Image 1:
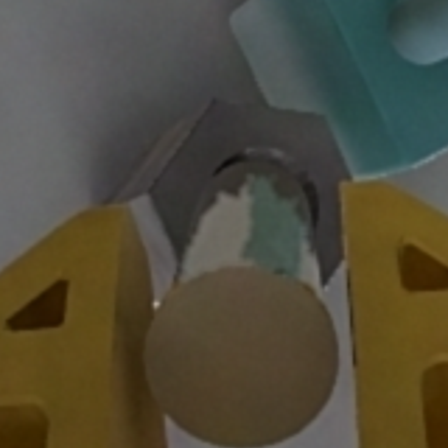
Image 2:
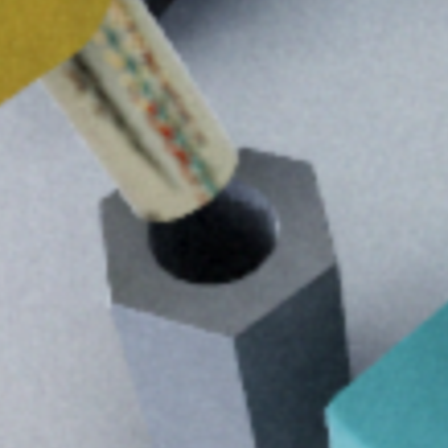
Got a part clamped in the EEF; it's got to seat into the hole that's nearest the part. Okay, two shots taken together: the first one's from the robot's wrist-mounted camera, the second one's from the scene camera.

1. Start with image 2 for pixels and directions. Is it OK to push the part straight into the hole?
No. Tilt the part's tail end 19° to the right and 16° nearer to the camera, pivoting on its leading end. Shift the part 1.8 mm to the right and 2.8 mm nearer to the camera. Then push it straight in.
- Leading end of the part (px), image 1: (253, 216)
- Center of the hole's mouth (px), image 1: (262, 206)
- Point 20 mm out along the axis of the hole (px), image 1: (318, 191)
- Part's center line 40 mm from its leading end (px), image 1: (243, 339)
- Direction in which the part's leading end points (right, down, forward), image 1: [-0.05, -0.23, 0.97]
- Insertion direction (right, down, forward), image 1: [-0.34, 0.08, 0.94]
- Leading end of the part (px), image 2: (184, 177)
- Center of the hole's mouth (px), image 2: (212, 230)
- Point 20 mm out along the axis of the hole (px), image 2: (186, 103)
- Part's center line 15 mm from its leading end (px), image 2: (110, 71)
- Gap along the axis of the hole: 6.1 mm
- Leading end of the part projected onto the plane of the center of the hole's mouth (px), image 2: (192, 213)
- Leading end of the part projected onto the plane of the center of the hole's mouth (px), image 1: (238, 220)
